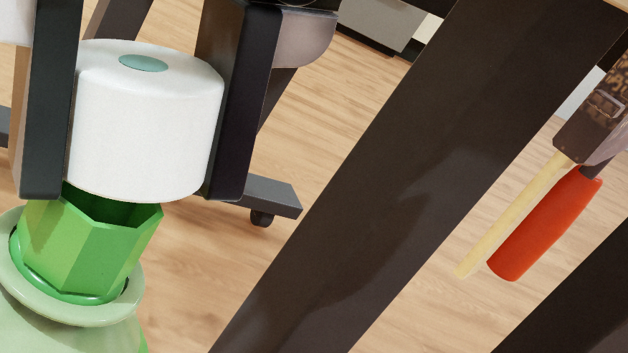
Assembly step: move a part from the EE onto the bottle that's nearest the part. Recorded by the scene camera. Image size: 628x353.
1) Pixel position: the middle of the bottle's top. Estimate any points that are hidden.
[105, 189]

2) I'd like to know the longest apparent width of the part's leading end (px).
159 px

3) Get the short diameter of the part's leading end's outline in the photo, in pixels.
65 px

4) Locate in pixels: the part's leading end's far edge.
[141, 139]

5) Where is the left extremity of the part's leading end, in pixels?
[49, 149]

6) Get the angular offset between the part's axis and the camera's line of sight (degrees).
65 degrees

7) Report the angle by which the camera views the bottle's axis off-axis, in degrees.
57 degrees

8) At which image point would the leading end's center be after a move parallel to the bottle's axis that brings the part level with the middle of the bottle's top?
[115, 186]

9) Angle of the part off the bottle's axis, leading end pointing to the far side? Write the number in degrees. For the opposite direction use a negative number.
-6

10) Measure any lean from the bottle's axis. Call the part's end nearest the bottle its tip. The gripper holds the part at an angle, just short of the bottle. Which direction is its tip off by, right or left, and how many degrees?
Right, 16 degrees

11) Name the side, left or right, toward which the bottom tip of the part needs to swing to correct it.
left

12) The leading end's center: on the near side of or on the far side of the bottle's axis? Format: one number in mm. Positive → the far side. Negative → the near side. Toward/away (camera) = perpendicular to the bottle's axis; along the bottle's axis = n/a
+2.3

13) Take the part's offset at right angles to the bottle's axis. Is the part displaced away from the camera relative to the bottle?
Yes
